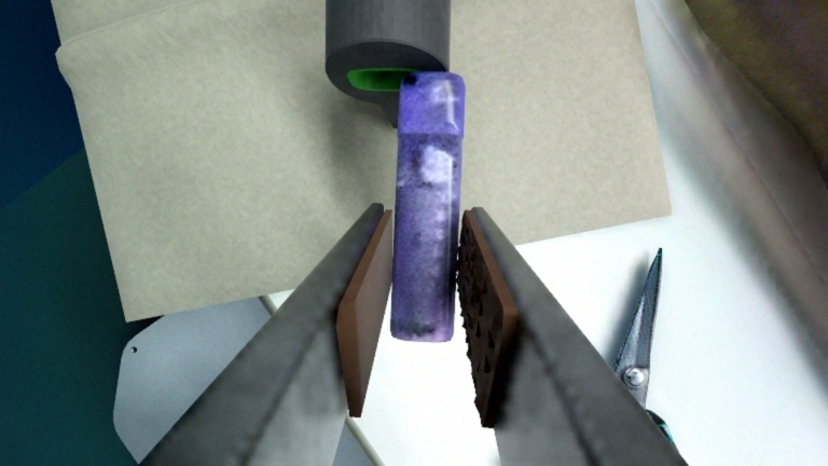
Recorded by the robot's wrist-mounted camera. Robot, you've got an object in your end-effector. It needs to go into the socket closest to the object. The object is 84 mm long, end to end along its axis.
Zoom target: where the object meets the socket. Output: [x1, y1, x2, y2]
[230, 0, 540, 310]
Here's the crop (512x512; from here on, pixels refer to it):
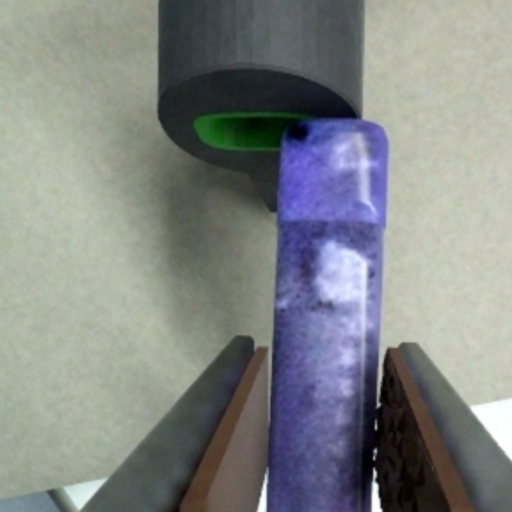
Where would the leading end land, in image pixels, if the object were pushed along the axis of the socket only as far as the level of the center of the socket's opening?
[335, 125]
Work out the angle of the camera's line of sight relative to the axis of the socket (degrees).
63
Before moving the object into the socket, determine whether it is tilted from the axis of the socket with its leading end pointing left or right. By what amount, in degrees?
1° right
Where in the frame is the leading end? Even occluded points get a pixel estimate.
[335, 130]
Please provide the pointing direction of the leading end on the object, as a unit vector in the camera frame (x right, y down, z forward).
[0.04, -1.00, -0.03]
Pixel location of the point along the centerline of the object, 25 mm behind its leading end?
[329, 260]
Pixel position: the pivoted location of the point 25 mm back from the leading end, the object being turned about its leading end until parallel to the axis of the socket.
[331, 260]
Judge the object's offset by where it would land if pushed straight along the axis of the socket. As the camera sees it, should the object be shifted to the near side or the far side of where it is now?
the far side
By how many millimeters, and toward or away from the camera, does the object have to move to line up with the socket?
4.0 mm away from the camera.
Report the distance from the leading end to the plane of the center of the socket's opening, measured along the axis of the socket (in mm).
1.0
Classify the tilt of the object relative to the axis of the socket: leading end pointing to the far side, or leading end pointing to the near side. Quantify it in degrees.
0°
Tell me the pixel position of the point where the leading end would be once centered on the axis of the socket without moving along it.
[261, 138]
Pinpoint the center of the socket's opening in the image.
[261, 133]
